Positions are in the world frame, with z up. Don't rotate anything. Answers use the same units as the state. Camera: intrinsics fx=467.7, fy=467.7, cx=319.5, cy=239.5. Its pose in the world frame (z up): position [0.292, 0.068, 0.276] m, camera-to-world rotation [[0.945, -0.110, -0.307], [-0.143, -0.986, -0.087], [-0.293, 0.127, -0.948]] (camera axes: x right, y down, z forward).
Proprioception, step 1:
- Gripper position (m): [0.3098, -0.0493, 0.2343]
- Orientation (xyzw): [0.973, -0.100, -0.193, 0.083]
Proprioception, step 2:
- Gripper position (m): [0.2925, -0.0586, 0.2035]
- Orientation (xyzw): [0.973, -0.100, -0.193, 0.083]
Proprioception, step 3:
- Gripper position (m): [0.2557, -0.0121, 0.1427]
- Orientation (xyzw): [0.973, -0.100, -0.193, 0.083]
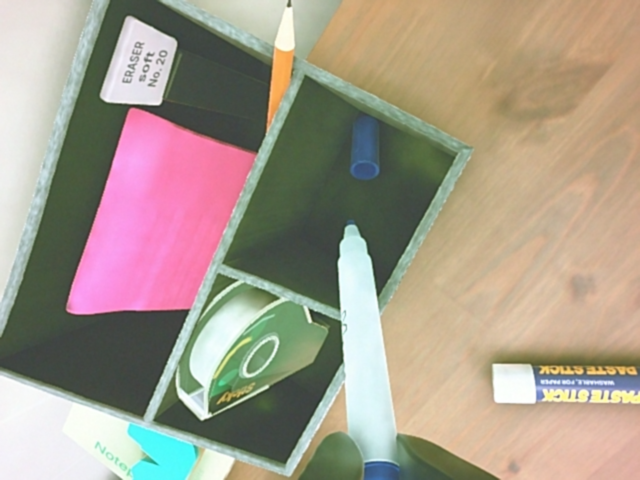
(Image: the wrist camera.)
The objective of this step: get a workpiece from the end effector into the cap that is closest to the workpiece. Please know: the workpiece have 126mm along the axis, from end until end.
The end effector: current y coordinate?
-0.0121 m

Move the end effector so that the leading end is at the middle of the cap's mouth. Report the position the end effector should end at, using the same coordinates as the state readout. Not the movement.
[0.2616, 0.0124, 0.1208]
